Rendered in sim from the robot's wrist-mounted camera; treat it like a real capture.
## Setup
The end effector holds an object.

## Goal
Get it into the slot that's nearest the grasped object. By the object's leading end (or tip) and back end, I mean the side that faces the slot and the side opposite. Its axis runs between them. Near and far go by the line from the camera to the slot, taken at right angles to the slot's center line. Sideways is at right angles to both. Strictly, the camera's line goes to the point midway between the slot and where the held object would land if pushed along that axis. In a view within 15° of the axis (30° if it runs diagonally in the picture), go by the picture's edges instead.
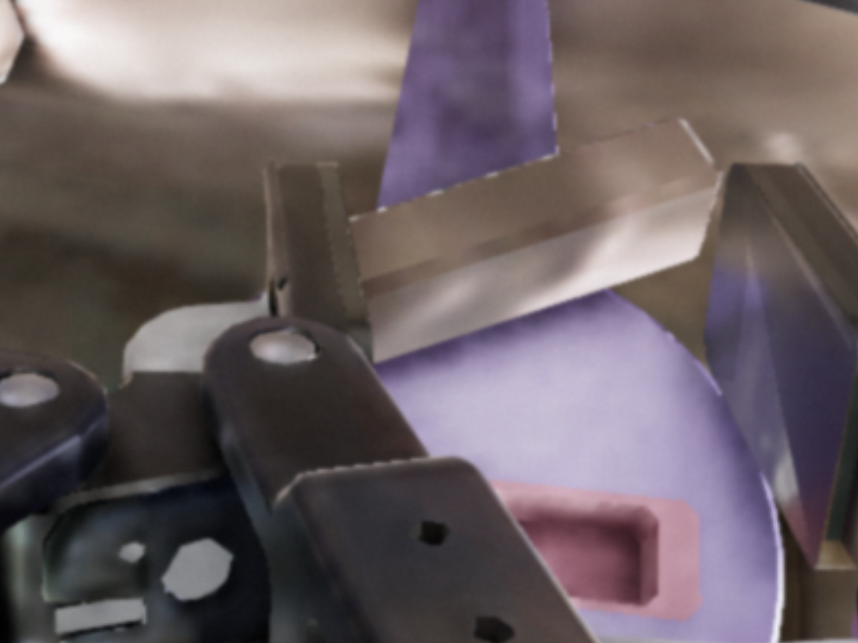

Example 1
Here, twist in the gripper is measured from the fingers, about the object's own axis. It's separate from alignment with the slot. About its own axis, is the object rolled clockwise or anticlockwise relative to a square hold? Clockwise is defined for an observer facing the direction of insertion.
anticlockwise

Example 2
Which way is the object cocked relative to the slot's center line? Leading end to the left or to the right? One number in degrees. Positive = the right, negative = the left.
+3

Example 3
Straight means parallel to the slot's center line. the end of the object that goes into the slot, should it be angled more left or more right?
left

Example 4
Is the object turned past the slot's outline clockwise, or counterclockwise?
counterclockwise

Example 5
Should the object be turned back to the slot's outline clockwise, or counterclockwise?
clockwise

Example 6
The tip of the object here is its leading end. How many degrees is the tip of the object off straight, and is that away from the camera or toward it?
9°, toward the camera

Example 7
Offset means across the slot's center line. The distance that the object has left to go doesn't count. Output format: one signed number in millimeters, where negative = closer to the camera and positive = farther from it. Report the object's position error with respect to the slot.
25.5

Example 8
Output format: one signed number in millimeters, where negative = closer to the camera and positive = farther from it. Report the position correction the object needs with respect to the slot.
-25.5

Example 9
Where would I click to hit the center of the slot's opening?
(448, 532)

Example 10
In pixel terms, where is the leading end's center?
(510, 283)

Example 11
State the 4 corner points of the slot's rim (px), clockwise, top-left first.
(249, 461), (659, 507), (657, 607), (238, 558)

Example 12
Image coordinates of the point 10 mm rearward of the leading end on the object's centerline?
(523, 223)

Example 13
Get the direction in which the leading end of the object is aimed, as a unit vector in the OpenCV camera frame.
[0.04, 0.58, 0.81]

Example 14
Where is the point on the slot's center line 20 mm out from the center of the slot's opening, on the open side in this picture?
(471, 462)

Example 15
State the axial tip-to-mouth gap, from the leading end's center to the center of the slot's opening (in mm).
3.6 mm

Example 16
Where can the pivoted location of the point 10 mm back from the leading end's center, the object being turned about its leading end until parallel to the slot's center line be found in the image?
(524, 238)

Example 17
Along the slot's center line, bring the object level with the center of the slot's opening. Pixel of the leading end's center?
(506, 298)
